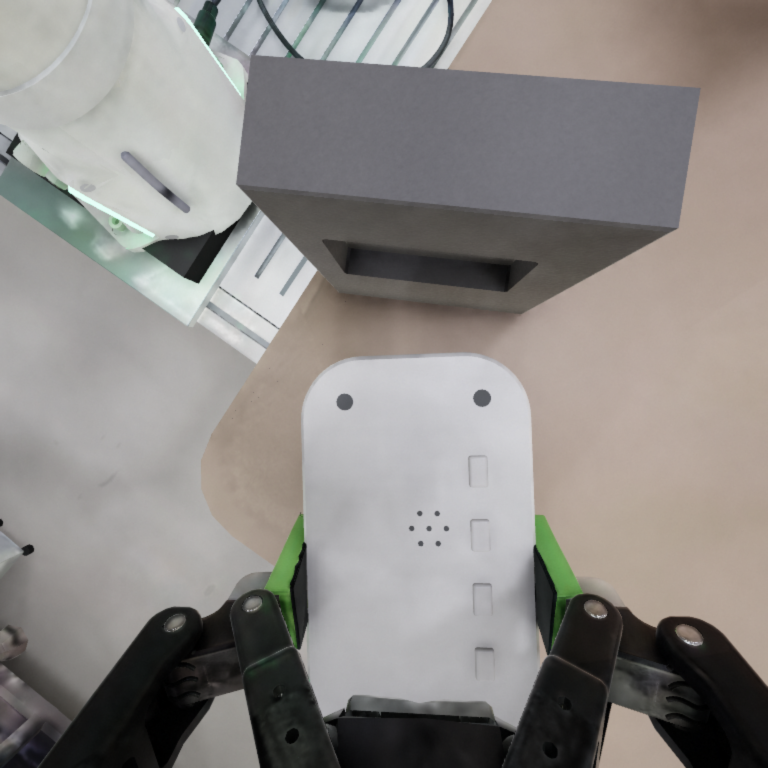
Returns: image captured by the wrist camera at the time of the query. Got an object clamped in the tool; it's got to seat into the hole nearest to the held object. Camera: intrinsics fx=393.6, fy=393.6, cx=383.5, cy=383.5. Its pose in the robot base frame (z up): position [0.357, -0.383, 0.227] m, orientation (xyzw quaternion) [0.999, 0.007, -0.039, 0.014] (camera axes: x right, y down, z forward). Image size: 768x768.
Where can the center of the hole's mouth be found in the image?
[426, 269]

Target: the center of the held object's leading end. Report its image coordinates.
[412, 358]

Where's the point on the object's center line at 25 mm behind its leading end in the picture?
[414, 425]

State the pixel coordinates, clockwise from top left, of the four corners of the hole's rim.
[320, 238], [540, 262], [506, 292], [345, 273]

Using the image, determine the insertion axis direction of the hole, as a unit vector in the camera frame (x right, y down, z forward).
[0.13, -0.99, -0.04]

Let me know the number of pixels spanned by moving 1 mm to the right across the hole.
2.6

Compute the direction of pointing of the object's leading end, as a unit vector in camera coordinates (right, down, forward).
[-0.03, -1.00, 0.02]

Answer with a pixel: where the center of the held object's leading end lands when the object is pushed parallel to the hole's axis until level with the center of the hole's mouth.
[424, 266]

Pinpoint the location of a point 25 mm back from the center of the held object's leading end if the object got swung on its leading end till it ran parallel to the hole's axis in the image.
[403, 424]

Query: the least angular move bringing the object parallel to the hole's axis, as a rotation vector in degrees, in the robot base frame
[2, 0, -9]

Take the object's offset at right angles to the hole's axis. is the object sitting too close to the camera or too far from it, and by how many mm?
too close to the camera, 4.1 mm

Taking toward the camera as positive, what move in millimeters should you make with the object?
-4.1 mm

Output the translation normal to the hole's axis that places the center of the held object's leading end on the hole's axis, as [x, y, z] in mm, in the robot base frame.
[0.6, -0.1, -4.1]

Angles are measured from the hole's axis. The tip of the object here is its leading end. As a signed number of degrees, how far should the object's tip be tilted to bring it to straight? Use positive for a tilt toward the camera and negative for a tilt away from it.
+2.6°

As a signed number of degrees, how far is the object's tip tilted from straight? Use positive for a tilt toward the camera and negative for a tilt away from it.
-2.6°

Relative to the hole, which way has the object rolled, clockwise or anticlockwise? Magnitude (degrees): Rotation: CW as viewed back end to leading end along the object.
Anticlockwise, 0.9 degrees

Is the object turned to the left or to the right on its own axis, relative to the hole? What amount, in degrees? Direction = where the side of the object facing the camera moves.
Left, 0.9 degrees

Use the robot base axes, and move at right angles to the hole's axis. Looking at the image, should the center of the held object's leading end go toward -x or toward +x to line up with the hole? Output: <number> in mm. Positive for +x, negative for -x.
0.6

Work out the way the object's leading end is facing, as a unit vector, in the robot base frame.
[-0.05, 1.00, -0.04]

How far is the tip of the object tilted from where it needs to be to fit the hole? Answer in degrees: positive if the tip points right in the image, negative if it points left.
-9.4°

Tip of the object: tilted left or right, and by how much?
Left by 9.4°

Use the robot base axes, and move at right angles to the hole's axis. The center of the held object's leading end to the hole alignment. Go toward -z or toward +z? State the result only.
-z
